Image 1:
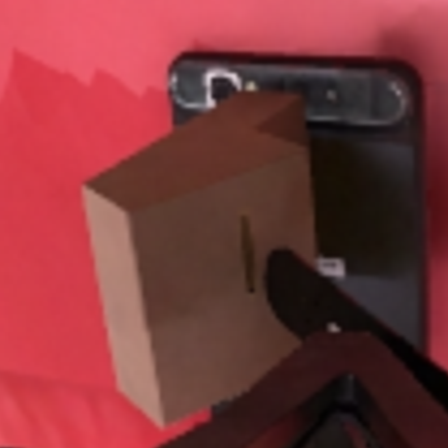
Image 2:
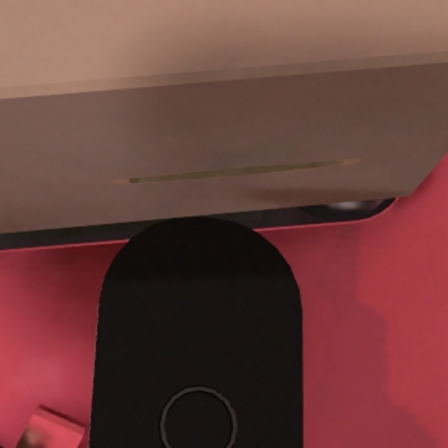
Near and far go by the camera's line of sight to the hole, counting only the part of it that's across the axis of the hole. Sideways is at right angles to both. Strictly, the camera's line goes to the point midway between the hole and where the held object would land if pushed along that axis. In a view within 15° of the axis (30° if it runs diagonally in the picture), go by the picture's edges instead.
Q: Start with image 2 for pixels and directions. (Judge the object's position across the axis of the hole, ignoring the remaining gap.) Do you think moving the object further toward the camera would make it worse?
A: No

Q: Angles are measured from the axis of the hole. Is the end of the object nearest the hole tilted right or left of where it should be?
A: right

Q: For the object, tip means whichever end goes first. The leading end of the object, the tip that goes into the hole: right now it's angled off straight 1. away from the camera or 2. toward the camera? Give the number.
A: 1

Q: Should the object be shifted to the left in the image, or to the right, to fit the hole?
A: It should be shifted to the right.

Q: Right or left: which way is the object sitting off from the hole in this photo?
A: left

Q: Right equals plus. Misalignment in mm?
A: -3.3 mm
